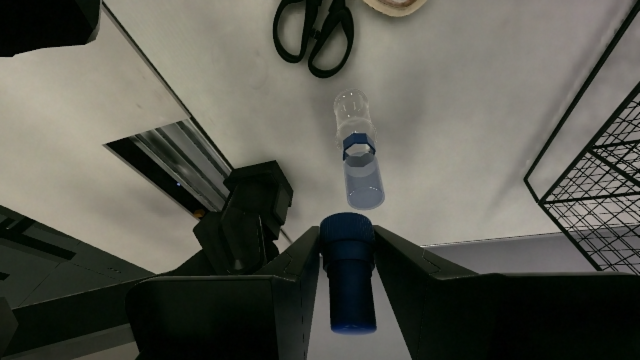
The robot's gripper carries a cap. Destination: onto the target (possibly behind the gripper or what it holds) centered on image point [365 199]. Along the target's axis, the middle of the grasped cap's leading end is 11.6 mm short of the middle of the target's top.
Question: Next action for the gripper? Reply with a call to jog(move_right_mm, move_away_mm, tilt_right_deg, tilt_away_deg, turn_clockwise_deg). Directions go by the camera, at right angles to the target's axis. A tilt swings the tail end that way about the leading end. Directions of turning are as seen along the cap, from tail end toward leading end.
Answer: jog(12.3, -6.9, -1, -1, 0)
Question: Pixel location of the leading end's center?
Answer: (345, 226)
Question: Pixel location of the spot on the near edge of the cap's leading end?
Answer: (342, 211)
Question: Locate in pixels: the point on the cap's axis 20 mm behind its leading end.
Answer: (348, 264)
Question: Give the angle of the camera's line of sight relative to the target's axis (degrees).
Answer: 51.2
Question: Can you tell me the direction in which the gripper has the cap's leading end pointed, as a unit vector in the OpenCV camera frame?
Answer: [0.02, -0.72, 0.70]
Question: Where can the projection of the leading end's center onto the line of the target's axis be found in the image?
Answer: (368, 217)
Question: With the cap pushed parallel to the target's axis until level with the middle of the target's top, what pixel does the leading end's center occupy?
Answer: (344, 209)
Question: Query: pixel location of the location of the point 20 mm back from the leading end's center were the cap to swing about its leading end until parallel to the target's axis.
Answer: (347, 264)
